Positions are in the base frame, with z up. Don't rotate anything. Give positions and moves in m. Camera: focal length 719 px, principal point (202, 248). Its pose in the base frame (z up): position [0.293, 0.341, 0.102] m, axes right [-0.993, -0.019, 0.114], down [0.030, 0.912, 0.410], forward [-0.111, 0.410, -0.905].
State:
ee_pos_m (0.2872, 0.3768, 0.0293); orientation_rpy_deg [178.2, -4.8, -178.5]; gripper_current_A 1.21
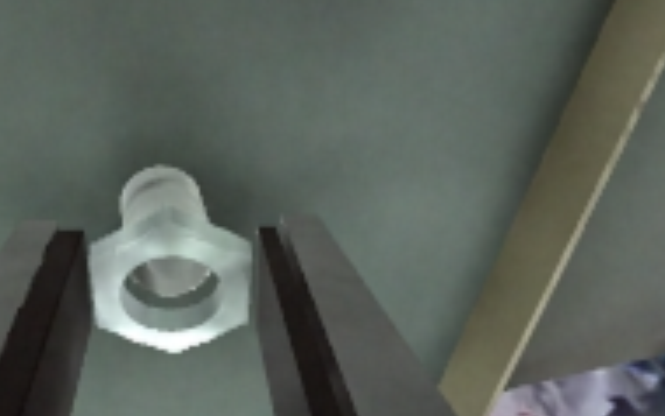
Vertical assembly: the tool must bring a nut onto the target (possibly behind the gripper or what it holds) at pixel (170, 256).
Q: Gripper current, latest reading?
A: 1.21 A
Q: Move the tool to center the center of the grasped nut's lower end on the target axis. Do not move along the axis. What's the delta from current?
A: (-0.0001, -0.0006, 0.0000)
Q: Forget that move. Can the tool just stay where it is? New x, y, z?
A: (0.2872, 0.3768, 0.0293)
